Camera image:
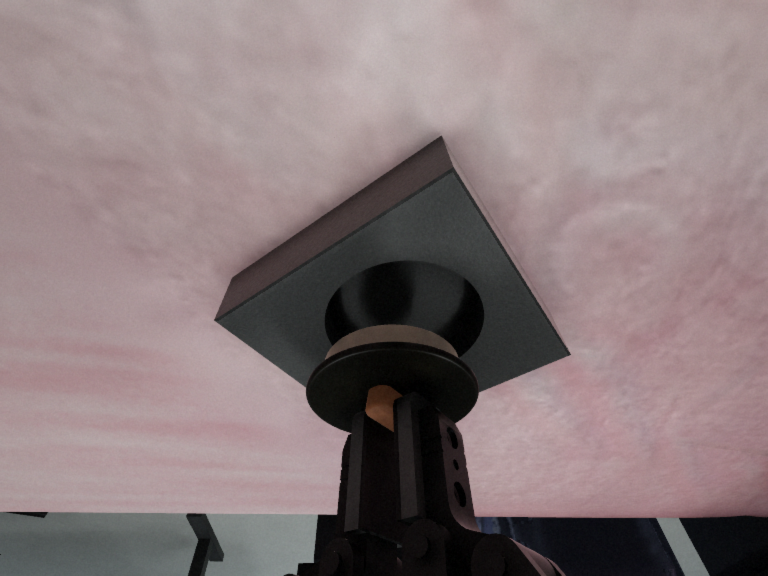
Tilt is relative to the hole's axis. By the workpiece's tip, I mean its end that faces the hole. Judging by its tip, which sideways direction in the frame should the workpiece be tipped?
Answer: Left
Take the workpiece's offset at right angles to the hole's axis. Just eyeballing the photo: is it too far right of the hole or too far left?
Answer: It's too far left.
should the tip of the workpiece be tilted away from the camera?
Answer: yes
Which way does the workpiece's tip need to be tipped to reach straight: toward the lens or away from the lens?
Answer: Away from the lens, by 5°.
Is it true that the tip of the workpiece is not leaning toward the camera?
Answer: No
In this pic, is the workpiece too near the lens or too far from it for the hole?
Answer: Too far
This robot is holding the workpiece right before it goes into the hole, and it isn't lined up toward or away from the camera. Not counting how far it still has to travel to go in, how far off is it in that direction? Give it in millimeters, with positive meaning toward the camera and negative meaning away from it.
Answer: -6.5 mm
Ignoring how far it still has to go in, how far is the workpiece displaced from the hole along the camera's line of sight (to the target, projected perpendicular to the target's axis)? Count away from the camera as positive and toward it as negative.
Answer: +6.5 mm
